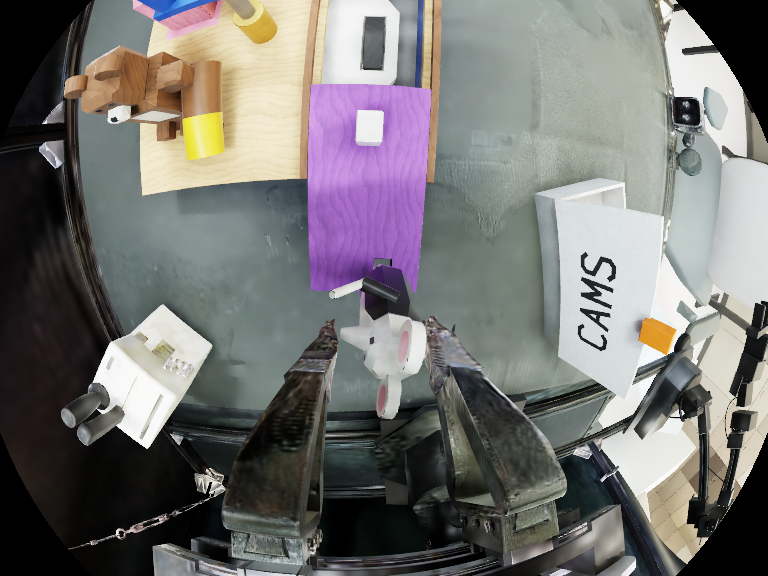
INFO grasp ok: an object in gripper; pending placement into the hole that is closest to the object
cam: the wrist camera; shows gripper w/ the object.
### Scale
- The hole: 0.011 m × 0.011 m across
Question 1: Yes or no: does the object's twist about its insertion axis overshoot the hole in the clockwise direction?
Yes

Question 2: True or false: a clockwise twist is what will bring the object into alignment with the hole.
False

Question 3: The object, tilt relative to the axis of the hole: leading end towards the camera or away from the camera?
Towards

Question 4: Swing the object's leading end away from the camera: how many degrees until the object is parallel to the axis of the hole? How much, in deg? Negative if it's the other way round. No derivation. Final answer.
4

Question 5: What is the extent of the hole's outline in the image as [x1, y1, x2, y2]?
[373, 258, 391, 275]

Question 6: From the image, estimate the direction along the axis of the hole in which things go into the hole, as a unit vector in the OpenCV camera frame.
[-0.07, -0.41, 0.91]

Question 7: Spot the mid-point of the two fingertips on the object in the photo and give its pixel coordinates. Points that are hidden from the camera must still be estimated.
(379,321)

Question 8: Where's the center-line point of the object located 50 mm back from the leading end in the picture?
(388,313)

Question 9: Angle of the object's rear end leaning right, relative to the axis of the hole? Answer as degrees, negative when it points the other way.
-1

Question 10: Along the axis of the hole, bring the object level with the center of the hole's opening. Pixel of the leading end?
(381,265)

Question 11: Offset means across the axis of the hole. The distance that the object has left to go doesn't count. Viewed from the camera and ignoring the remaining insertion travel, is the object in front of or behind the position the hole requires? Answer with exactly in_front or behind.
in_front

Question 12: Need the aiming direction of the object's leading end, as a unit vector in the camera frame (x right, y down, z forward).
[-0.06, -0.47, 0.88]

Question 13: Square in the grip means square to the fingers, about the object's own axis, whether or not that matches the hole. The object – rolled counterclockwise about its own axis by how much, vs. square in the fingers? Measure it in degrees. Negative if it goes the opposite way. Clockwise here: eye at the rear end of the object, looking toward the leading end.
-12

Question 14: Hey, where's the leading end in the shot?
(382,269)
